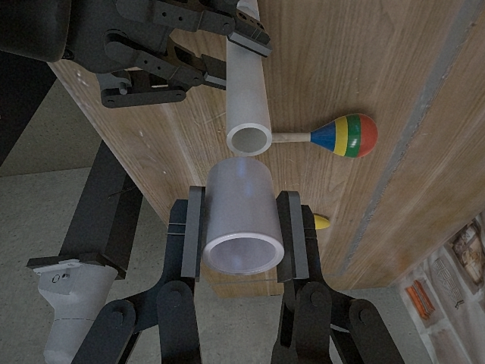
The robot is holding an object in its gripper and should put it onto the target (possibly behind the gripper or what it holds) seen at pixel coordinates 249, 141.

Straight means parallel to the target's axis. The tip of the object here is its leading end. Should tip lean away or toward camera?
toward

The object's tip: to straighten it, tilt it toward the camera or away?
Toward, by 8°.

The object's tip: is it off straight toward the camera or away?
Away, by 8°.

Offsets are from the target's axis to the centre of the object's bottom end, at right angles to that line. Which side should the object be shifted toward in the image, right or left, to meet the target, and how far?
Right, 6.9 mm

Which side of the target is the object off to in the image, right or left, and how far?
Left, 6.9 mm

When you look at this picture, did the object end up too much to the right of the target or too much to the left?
left
